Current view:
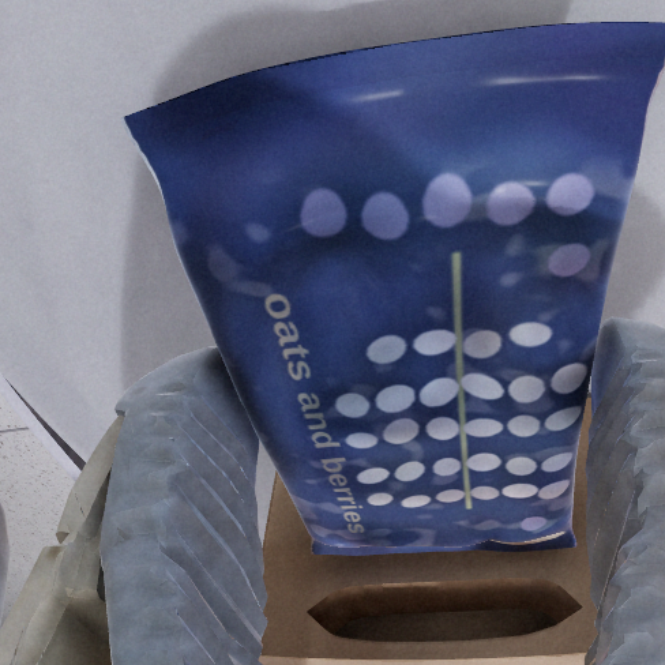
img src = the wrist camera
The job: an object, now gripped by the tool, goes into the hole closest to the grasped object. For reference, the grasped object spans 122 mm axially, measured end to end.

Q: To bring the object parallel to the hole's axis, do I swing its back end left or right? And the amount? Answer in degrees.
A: Right, 1°
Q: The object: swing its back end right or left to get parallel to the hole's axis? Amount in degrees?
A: Right, 1°
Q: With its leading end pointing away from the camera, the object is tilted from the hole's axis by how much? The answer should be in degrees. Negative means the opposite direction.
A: 0
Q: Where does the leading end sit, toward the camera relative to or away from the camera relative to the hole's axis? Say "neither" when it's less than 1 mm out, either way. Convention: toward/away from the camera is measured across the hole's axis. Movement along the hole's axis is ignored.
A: Away
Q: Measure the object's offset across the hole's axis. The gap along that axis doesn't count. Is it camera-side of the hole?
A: No.
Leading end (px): [442, 553]
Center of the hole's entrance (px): [443, 610]
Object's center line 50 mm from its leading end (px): [424, 433]
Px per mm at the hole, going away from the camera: 3.8
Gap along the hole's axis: 2 mm
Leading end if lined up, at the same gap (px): [442, 607]
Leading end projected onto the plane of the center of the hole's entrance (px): [442, 557]
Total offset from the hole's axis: 15 mm
